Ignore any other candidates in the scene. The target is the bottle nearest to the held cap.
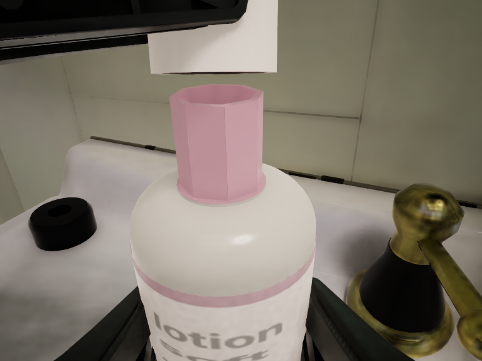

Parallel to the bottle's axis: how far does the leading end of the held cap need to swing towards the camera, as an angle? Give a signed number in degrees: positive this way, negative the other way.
-11
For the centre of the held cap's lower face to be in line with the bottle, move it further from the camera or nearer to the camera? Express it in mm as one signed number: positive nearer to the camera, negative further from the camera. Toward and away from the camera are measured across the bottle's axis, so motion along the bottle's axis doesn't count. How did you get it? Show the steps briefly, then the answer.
Leading end at (214,73), bottle at (216,93)
Gap along the axis ≈ 4.0 mm
Pushed straight on, it lands at (215,93)
Its miss has a component of 0.3 px nearer to the camera
Scale that way ≈ 1.23 px/mm
Offset = 0.3 / 1.23 = 0.2 mm
Answer: -0.2
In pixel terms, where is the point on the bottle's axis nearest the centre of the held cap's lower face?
(215,72)
